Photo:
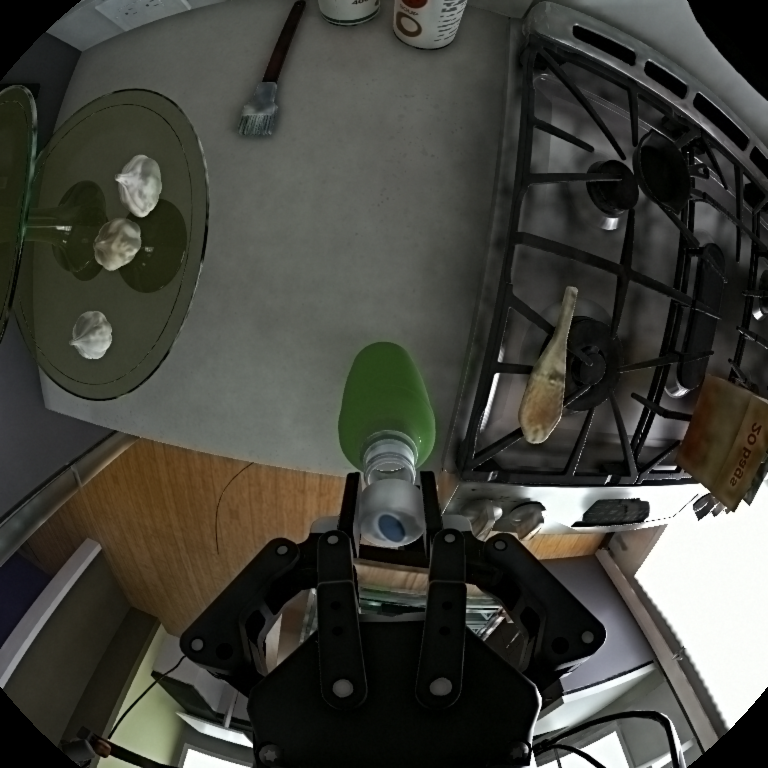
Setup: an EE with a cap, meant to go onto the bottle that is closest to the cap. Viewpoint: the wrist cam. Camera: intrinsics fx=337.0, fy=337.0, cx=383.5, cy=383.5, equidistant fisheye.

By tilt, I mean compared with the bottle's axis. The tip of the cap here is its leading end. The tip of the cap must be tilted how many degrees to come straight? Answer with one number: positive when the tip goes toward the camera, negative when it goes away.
-8°

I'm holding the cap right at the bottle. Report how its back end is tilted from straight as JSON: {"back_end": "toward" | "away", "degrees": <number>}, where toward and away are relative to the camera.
{"back_end": "away", "degrees": 8}

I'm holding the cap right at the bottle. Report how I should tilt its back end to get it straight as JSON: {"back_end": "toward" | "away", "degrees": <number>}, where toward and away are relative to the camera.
{"back_end": "toward", "degrees": 8}
